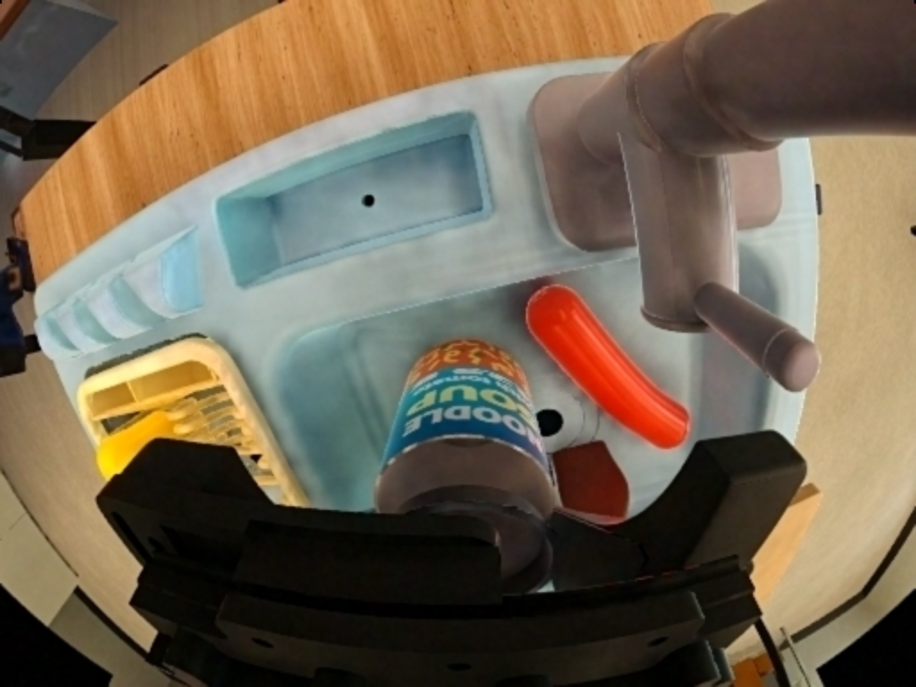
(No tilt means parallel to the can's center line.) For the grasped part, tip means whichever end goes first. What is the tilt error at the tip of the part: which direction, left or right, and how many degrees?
Left, 2°
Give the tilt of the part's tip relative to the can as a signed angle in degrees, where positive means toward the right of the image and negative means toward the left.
-2°
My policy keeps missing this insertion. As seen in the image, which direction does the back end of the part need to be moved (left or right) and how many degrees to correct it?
Left, 2 degrees
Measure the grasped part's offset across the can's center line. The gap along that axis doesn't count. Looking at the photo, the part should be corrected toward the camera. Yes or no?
Yes
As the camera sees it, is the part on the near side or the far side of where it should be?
the far side
